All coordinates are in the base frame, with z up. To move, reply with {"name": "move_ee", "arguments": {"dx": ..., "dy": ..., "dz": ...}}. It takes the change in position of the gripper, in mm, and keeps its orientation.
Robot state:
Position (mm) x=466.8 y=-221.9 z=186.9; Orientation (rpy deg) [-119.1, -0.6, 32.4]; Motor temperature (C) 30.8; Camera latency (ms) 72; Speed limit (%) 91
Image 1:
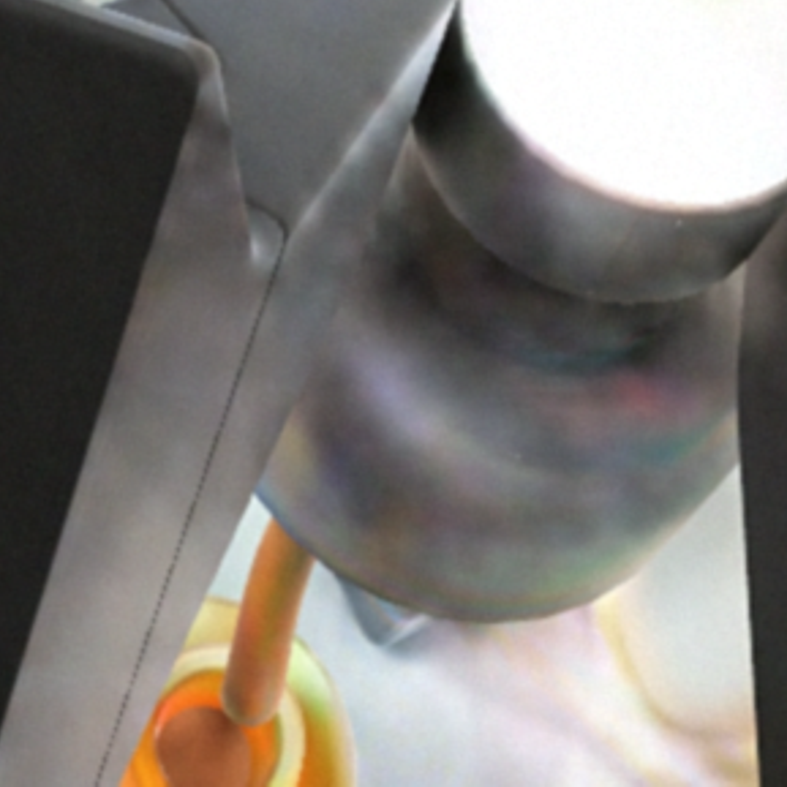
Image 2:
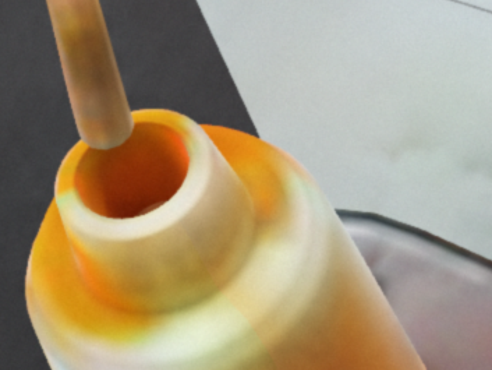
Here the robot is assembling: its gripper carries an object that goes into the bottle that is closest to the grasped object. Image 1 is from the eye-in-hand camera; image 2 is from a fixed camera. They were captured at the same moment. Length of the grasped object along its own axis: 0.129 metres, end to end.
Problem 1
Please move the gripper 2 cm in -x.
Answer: {"name": "move_ee", "arguments": {"dx": -20.0, "dy": 0.0, "dz": 0.0}}
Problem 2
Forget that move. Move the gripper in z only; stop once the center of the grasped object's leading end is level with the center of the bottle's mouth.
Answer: {"name": "move_ee", "arguments": {"dx": 0.0, "dy": 0.0, "dz": -12.0}}
